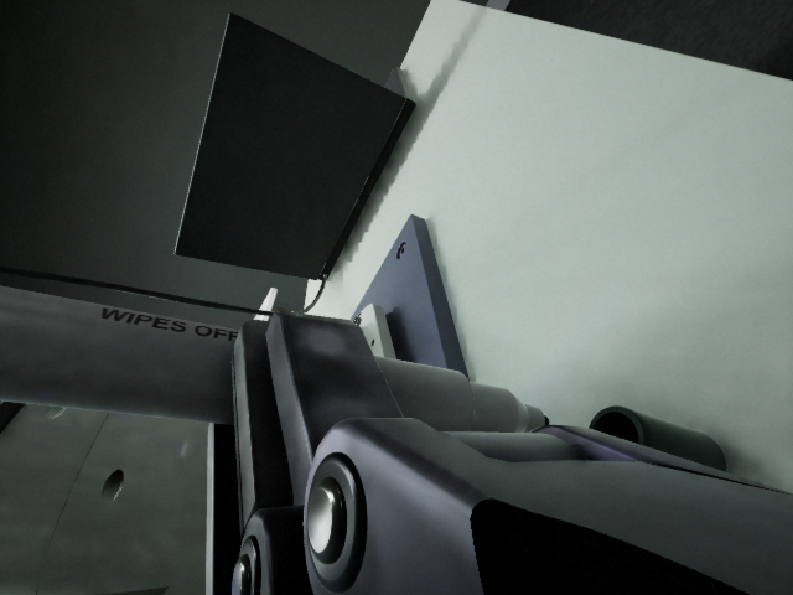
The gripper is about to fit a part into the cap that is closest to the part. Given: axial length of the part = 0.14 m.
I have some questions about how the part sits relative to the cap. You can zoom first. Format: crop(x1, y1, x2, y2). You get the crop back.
crop(420, 320, 680, 580)
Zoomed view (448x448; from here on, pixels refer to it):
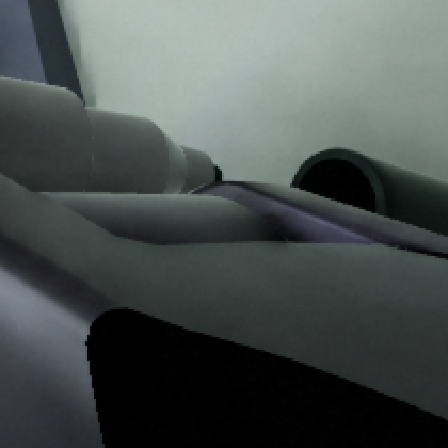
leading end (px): (218, 176)
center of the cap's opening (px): (333, 204)
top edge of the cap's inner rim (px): (341, 158)
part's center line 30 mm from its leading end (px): (54, 152)
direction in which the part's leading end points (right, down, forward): [0.89, 0.23, 0.40]
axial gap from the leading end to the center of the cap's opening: 16.6 mm
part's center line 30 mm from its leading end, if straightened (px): (51, 131)
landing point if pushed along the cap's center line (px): (297, 198)

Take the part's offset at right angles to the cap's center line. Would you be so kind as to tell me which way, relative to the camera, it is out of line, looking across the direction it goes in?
Away from the camera

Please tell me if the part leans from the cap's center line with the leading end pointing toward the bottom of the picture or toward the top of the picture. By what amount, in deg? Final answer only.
up, 5 degrees

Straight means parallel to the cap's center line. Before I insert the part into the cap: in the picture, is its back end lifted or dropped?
Dropped

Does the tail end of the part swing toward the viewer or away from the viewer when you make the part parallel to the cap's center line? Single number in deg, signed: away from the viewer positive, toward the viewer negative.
3

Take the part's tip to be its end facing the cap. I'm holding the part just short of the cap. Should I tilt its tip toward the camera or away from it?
Toward the camera.
